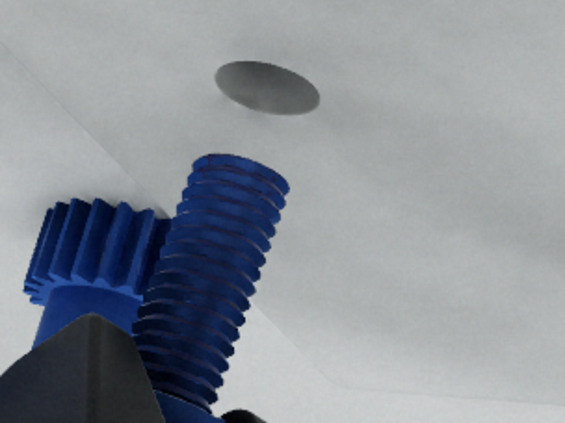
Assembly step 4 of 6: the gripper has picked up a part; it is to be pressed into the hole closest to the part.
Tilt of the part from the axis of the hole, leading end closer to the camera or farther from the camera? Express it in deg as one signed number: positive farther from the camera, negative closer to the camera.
-2
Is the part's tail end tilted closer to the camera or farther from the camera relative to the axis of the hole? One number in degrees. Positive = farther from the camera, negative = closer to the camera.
2
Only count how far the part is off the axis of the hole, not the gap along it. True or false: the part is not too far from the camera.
True
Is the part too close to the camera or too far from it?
Too close
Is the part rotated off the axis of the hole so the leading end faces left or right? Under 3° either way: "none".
Right
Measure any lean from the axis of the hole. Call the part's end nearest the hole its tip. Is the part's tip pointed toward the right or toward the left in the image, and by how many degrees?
Toward the right, 4°
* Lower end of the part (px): [242, 176]
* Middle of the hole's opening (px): [267, 90]
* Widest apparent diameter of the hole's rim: 106 px
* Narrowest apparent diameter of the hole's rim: 47 px
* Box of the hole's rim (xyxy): [215, 62, 318, 115]
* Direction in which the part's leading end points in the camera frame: [0.27, -0.85, 0.45]
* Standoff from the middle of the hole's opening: 9.6 mm
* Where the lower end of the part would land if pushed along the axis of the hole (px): [269, 74]
